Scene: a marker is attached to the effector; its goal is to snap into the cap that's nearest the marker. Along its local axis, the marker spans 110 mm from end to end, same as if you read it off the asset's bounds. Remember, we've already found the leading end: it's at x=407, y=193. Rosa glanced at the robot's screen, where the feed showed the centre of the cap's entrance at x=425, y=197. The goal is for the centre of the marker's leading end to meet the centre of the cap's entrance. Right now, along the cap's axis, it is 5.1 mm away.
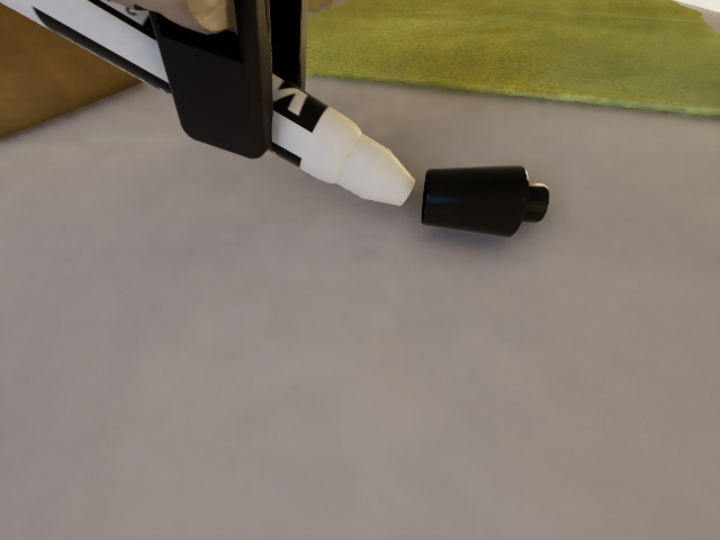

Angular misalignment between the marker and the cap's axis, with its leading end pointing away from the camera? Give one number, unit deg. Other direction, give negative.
+10.7

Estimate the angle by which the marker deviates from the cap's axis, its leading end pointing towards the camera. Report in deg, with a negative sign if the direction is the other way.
-10.7

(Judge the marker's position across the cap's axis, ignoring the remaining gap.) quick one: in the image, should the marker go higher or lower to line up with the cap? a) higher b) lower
b

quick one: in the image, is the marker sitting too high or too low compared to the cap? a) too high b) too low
a

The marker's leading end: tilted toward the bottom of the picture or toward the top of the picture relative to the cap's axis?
down

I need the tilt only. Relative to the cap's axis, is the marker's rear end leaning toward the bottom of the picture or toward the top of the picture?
up
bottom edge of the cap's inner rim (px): x=422, y=224
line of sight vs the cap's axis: 86.2°
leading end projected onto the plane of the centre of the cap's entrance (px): x=425, y=194
